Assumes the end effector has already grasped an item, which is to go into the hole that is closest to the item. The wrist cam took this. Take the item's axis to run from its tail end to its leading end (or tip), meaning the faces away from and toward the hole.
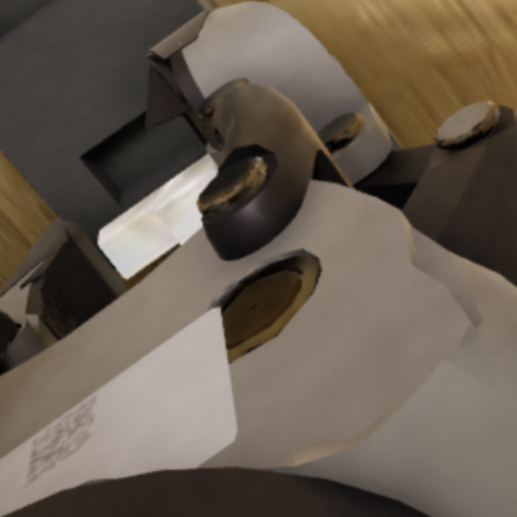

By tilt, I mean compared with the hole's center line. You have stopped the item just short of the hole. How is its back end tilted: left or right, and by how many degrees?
Right, 2.3°
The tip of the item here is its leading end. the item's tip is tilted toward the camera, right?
no
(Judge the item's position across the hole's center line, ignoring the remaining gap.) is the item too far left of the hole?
no
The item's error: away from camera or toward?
Away from the camera.
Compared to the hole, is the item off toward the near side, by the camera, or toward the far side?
Toward the far side, 11.5 mm.
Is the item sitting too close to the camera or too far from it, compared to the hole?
Too far
